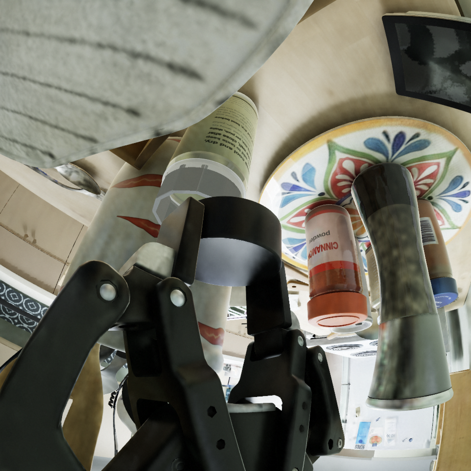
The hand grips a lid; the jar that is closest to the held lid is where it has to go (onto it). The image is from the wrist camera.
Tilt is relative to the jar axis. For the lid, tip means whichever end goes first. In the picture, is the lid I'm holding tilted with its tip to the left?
Yes

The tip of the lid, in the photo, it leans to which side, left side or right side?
left

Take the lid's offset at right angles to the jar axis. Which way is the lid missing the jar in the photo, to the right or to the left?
It's missing it to the right.

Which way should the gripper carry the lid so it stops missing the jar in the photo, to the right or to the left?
It should carry it to the left.
